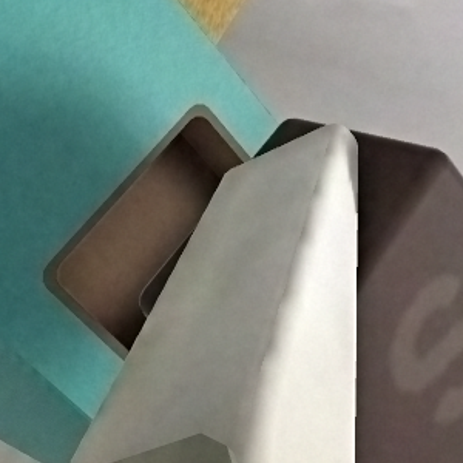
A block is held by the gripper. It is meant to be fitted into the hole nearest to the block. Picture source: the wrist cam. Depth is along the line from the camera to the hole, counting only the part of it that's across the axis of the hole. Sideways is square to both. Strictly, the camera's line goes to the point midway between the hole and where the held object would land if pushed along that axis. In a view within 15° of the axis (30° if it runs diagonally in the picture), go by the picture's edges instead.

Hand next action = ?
Move the block 3 mm toward the bottom of the picture and 3 mm to the far side. Then slide it straight in.
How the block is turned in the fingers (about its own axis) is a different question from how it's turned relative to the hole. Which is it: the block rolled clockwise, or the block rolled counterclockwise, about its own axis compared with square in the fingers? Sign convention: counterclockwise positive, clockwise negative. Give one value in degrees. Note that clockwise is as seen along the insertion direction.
0.6
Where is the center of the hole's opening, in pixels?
[192, 255]
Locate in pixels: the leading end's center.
[278, 272]
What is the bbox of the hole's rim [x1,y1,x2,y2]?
[49, 110, 308, 404]
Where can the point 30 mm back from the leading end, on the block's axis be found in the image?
[430, 349]
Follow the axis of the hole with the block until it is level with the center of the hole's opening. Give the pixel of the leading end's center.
[189, 229]
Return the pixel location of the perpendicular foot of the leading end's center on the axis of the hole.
[281, 303]
